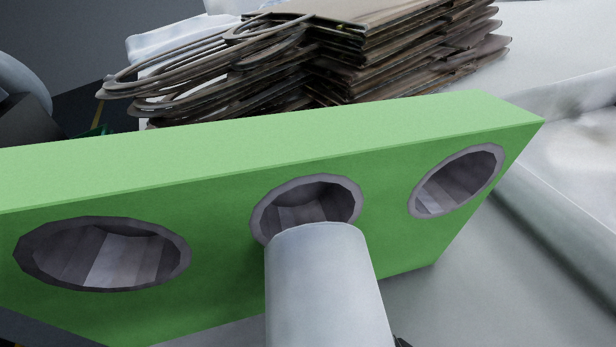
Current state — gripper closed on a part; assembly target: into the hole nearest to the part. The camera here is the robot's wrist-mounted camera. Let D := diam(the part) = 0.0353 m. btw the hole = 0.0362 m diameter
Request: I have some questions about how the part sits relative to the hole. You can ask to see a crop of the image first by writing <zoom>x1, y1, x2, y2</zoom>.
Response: <zoom>180, 87, 440, 347</zoom>
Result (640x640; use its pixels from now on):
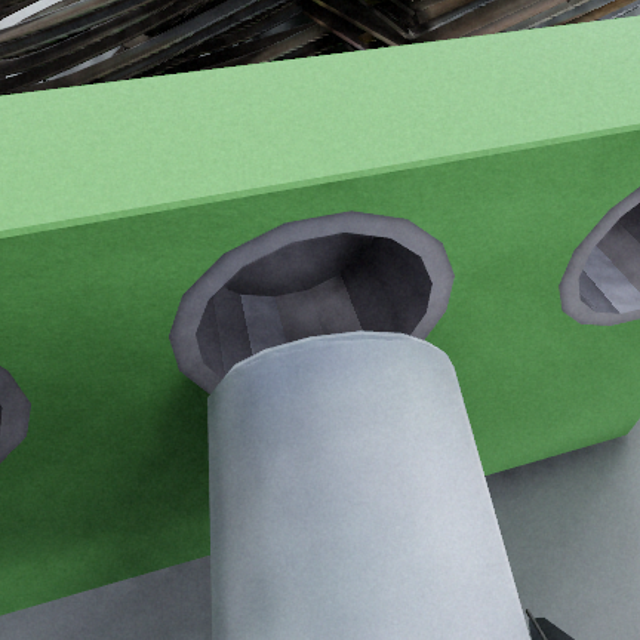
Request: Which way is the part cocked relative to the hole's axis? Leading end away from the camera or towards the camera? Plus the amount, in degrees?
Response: Towards, 12°
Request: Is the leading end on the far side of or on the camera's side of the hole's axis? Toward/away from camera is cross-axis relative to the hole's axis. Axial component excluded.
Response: Far side
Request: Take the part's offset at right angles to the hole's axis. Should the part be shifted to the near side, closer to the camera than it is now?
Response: Yes
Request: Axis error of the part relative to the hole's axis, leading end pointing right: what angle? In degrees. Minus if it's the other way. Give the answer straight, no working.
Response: 9
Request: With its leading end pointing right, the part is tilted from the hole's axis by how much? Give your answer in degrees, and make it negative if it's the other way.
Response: 9
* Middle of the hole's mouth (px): (318,322)
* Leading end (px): (329,373)
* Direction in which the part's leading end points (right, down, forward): [-0.13, -0.82, 0.56]
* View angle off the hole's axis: 54°
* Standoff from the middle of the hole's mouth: 6.3 mm
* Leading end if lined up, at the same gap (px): (330,357)
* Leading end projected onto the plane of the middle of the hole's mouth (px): (319,339)
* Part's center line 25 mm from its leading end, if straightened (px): (388,558)
